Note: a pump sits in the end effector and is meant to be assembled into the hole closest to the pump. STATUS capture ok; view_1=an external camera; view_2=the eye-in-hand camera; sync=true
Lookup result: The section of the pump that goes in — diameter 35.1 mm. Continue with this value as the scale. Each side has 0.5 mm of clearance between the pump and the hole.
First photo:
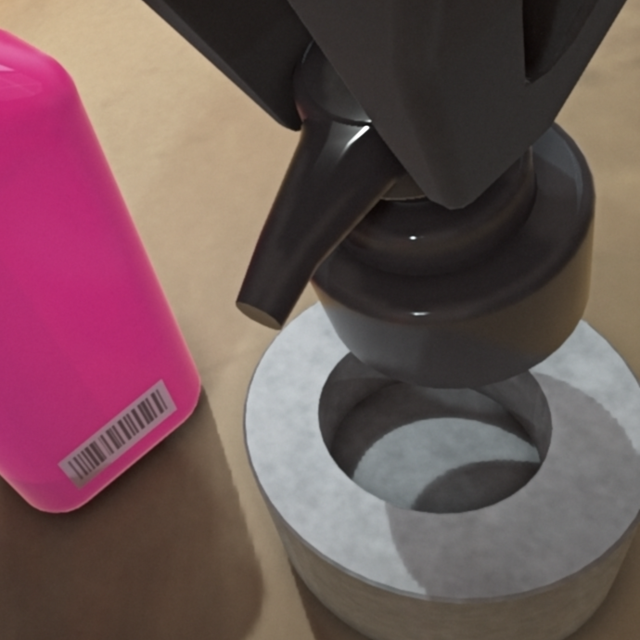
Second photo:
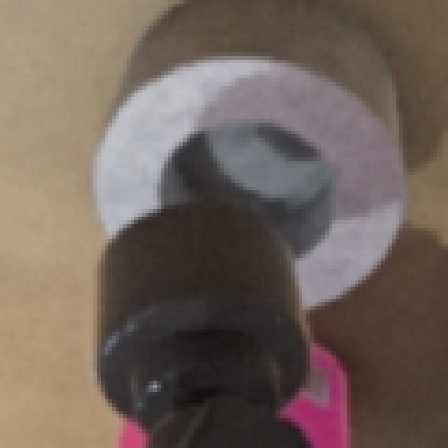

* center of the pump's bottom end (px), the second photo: (195, 280)
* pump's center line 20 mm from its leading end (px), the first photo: (429, 206)
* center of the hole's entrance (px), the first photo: (427, 413)
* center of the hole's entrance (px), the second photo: (247, 199)
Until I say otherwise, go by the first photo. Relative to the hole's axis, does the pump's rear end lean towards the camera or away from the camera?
towards
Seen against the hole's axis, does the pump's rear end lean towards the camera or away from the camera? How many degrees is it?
towards, 9°
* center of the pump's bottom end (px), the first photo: (446, 278)
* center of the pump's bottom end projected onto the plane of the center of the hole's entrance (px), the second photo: (211, 188)
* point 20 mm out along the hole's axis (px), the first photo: (424, 350)
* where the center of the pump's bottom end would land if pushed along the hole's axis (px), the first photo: (447, 379)
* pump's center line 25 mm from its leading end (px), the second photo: (205, 388)
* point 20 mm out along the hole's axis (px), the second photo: (240, 260)
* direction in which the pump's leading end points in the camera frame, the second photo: [-0.11, -0.59, 0.80]
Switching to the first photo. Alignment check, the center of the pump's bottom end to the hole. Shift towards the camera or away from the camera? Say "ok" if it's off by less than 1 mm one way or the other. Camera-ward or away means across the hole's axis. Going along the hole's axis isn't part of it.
towards
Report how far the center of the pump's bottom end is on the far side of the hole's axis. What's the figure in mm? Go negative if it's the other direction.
6.9
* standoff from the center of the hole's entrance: 29.1 mm
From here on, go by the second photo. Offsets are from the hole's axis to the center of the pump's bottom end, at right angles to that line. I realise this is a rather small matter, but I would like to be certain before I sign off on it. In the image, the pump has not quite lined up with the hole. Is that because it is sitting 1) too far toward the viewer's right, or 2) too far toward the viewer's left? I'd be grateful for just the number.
2
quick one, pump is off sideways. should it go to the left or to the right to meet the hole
to the right
